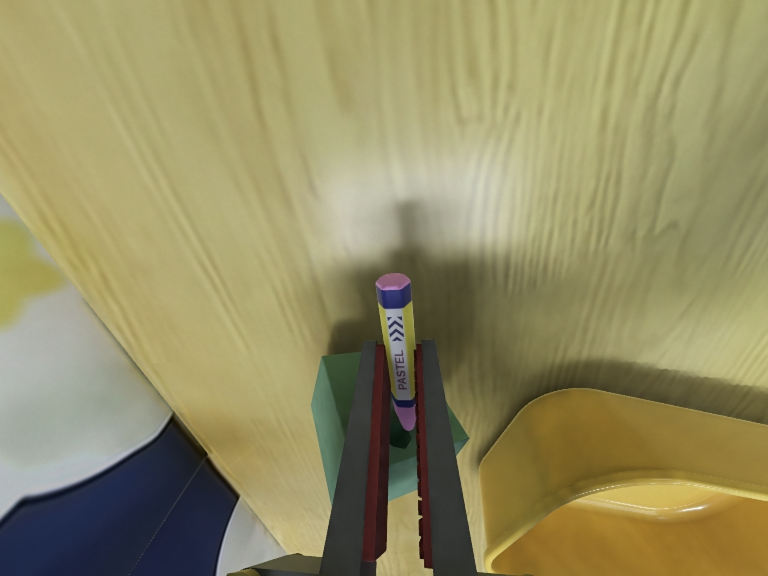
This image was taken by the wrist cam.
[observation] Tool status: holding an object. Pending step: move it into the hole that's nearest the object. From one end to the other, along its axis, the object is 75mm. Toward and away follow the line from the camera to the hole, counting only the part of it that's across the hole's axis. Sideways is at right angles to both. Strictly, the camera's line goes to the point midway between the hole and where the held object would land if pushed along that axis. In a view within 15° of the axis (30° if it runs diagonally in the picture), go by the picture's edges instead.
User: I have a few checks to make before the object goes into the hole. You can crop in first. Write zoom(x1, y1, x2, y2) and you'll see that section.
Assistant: zoom(350, 340, 490, 480)
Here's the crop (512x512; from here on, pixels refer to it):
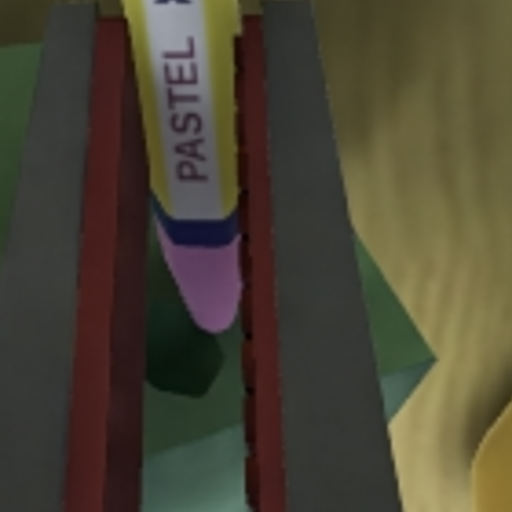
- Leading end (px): (214, 314)
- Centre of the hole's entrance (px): (177, 347)
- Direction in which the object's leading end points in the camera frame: [0.11, 0.88, 0.47]
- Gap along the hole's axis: 3.3 mm
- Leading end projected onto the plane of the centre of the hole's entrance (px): (206, 329)
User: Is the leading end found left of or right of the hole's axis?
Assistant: Right
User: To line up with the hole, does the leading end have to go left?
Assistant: Yes
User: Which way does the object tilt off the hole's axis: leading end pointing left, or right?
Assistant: Right
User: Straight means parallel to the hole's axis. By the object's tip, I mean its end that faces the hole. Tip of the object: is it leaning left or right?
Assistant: Right.
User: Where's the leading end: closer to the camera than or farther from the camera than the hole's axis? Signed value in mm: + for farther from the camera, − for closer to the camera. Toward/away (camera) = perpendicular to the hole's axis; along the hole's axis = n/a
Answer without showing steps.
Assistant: 4.5
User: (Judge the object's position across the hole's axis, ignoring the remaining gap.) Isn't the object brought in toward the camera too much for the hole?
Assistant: No
